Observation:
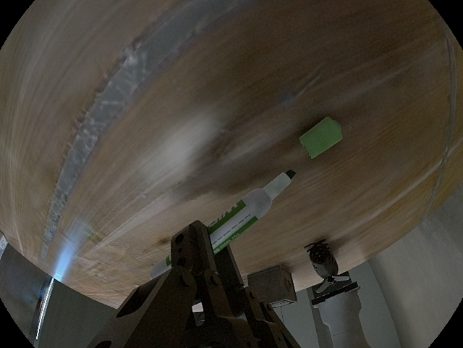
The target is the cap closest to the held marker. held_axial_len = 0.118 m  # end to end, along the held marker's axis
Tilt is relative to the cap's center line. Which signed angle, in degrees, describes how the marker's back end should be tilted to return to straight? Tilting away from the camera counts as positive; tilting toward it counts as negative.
+20°
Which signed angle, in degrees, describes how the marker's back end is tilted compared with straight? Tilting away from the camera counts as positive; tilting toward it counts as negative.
-20°
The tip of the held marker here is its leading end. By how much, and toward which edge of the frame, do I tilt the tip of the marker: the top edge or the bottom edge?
8° toward the bottom edge
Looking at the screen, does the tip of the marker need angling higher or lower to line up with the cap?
Lower
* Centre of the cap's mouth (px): (305, 148)
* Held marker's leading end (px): (295, 171)
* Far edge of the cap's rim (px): (305, 149)
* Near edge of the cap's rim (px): (305, 148)
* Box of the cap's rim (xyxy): [299, 139, 311, 157]
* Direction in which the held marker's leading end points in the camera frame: [0.77, -0.64, 0.00]
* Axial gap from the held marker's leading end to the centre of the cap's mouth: 13.2 mm
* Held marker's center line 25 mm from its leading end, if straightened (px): (263, 192)
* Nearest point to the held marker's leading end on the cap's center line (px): (288, 160)
